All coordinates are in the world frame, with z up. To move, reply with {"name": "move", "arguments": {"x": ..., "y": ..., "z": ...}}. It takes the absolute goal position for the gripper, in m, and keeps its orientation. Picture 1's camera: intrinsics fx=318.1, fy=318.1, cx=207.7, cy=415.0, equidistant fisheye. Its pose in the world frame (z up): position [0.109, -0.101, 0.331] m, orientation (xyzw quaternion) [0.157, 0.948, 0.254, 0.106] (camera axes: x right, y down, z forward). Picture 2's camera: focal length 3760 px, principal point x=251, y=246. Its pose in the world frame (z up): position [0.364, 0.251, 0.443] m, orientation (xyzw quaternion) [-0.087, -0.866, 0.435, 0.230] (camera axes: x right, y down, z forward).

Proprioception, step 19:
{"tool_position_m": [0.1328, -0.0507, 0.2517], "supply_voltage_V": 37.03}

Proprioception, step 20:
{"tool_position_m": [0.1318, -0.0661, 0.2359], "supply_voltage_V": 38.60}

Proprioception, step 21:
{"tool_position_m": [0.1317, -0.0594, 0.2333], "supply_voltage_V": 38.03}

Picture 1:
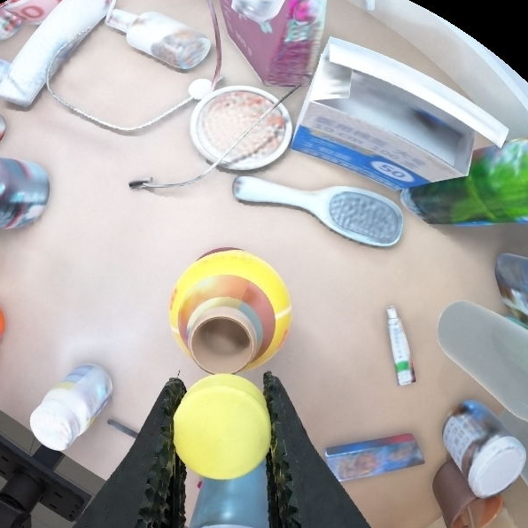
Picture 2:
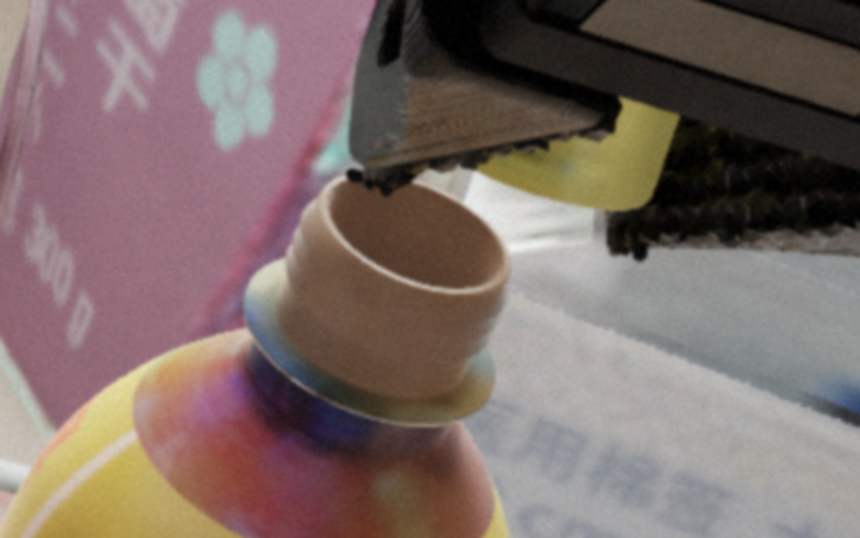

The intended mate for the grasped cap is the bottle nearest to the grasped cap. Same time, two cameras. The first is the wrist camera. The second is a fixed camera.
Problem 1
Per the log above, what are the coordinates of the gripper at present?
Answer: [0.1317, -0.0594, 0.2333]

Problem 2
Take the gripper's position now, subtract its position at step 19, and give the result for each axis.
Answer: [-0.0011, -0.0087, -0.0184]

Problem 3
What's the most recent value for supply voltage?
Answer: 38.03 V
